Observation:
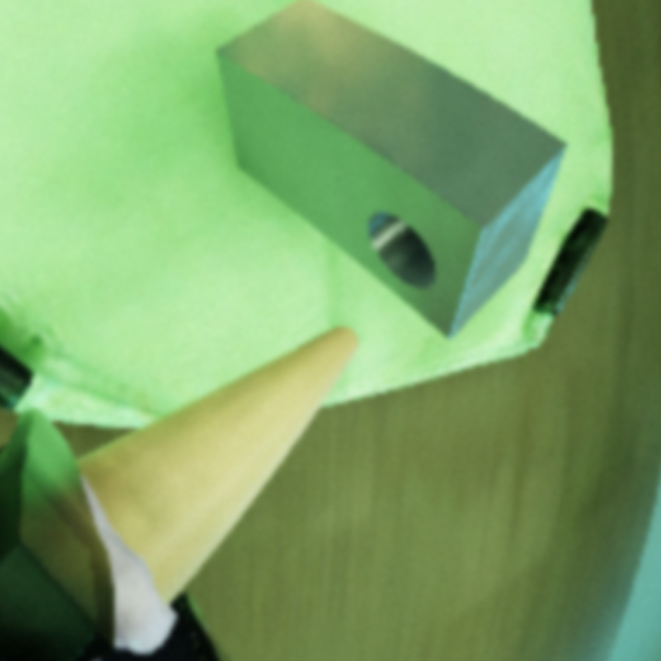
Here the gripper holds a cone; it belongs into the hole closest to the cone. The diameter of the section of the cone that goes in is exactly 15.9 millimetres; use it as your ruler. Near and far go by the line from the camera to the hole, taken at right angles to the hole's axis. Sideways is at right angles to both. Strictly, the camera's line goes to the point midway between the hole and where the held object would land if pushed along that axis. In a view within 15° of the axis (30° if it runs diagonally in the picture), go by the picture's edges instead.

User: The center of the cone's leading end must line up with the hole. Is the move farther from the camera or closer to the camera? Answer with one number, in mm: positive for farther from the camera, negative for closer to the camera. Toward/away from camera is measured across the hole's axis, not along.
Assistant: 0
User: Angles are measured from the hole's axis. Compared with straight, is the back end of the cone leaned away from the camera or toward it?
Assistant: Toward the camera
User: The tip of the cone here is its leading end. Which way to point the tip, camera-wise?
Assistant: Toward the camera.
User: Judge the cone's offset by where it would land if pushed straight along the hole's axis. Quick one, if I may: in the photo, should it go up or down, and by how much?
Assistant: Up, 6 mm
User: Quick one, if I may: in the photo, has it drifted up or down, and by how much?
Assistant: Down, 6 mm
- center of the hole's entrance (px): (401, 251)
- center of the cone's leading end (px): (353, 332)
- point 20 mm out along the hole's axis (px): (330, 313)
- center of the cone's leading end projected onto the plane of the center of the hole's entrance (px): (419, 272)
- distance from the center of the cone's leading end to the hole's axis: 6 mm
